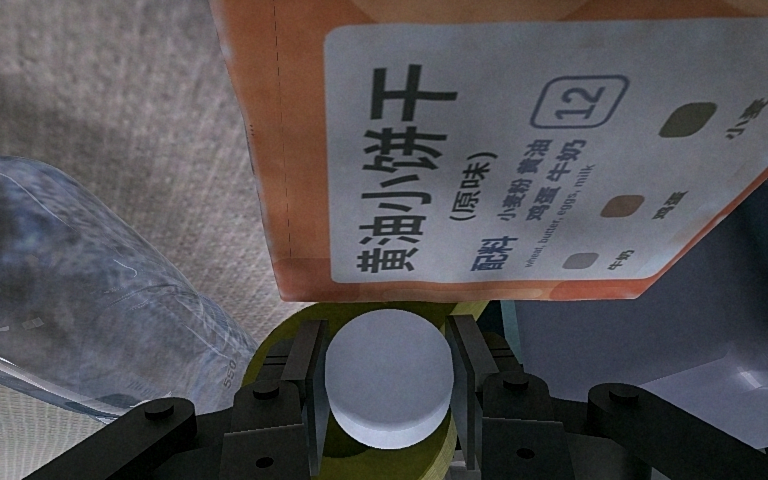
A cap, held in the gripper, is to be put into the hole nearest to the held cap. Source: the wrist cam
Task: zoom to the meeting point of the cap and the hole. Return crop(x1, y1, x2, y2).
crop(180, 60, 600, 480)
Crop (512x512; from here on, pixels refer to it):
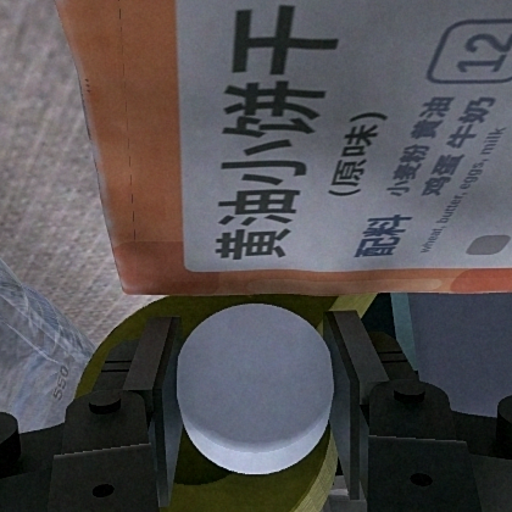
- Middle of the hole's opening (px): x=197, y=411
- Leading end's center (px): x=255, y=401
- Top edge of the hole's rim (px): x=199, y=343
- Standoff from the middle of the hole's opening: 14 mm
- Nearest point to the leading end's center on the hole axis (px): x=184, y=395
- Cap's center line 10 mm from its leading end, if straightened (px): x=248, y=388
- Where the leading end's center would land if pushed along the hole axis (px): x=263, y=417
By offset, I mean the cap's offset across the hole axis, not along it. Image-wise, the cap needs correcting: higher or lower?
Higher
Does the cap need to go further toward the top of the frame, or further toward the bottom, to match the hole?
Further toward the top
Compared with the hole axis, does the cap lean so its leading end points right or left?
Left
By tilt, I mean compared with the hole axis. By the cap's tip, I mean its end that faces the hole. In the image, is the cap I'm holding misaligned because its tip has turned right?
No
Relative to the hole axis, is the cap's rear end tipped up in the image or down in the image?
Up
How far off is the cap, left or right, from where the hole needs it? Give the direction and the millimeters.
16 mm right
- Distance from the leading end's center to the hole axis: 16 mm
